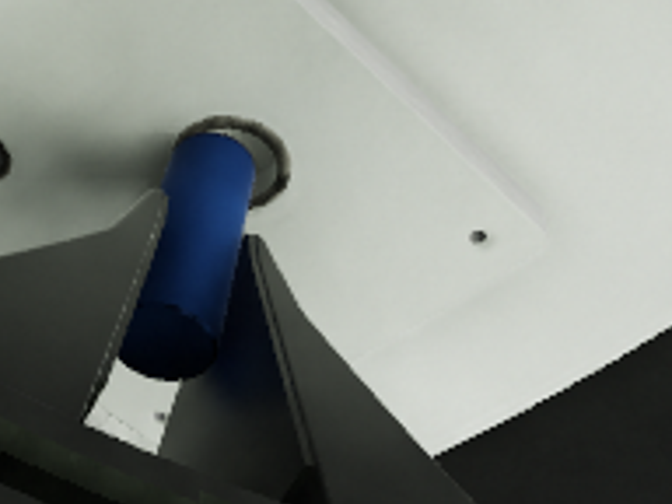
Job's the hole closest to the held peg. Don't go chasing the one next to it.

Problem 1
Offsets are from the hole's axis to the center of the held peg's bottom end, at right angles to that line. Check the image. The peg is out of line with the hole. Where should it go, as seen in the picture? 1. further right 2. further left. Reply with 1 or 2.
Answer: 1

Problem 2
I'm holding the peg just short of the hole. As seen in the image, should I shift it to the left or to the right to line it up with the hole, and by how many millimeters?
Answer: To the right, 3.2 mm

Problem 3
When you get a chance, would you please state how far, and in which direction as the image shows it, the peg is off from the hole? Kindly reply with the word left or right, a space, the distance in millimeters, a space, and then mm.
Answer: left 3.2 mm

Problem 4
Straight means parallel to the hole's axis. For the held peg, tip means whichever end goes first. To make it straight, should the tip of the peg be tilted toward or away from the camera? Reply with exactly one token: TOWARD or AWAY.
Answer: TOWARD

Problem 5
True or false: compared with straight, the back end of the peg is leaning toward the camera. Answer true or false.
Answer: true

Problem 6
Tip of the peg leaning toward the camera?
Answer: No
